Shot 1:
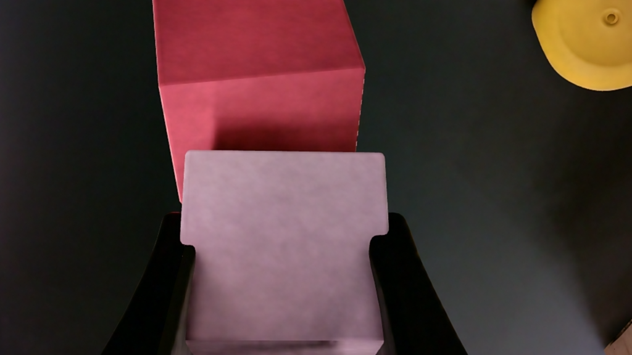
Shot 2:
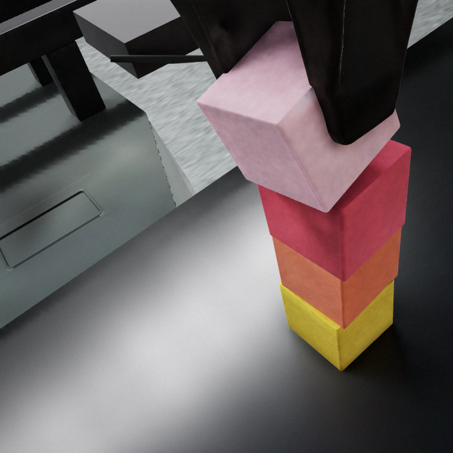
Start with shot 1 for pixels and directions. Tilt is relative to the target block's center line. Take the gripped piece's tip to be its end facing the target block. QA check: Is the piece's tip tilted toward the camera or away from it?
The tip is tilted 12.7° toward the camera.

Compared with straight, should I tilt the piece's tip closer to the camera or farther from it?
Farther from the camera.

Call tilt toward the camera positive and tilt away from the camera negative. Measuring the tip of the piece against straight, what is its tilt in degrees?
+12.7°

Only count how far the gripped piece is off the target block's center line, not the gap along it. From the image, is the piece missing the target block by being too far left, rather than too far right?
No

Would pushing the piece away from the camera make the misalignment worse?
Yes

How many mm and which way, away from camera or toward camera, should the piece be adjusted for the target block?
7.3 mm toward the camera.

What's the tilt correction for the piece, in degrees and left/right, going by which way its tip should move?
9.7° left

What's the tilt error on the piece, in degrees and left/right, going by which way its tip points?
9.7° right

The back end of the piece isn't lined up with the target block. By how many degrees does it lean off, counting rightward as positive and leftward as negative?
-9.7°
